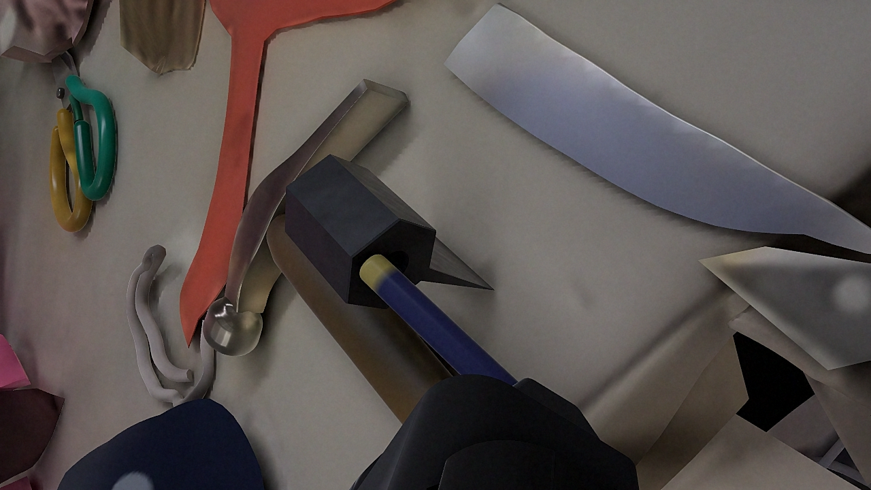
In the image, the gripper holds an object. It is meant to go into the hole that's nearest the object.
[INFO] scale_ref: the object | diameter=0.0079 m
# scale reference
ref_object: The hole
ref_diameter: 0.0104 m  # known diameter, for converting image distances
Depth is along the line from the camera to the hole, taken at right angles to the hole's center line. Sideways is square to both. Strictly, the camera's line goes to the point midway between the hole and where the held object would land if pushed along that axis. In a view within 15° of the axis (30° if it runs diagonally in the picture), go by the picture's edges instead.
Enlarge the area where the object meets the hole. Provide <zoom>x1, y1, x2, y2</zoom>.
<zoom>250, 170, 460, 380</zoom>
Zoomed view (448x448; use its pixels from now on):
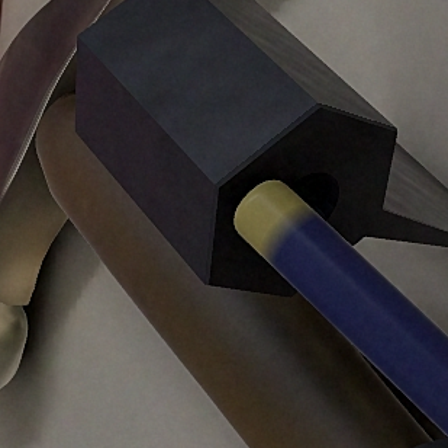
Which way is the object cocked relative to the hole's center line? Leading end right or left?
Left
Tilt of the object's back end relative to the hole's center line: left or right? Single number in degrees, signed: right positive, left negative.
3
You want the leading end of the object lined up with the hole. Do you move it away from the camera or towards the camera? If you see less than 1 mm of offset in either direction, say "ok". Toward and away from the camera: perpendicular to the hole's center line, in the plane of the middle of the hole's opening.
Away
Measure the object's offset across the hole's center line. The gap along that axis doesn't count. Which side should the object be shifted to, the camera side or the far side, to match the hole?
The far side, 9.7 mm.
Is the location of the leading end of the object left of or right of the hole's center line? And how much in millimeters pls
Left, 3.9 mm
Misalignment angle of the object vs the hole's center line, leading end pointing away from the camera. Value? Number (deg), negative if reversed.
-14
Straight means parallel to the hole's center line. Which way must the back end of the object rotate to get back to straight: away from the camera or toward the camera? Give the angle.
Toward the camera, 14°
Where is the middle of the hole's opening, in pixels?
(304, 207)
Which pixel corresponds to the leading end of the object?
(255, 201)
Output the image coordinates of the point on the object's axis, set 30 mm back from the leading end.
(435, 373)
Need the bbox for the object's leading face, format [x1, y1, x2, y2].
[229, 175, 279, 227]
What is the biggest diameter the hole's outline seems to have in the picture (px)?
84 px
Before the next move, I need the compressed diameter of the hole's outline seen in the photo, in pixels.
51 px
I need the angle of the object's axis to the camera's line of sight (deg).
65°
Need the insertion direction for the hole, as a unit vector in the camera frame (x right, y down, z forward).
[-0.60, -0.55, 0.59]
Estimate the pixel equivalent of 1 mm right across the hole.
8.1
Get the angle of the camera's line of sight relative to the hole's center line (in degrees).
53°
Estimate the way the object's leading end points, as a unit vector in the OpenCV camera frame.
[-0.70, -0.62, 0.37]
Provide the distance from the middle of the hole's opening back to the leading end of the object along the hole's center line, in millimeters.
1.7 mm
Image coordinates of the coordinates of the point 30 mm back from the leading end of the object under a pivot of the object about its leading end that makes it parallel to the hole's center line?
(408, 365)
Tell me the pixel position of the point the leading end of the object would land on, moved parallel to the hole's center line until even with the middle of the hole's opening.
(247, 193)
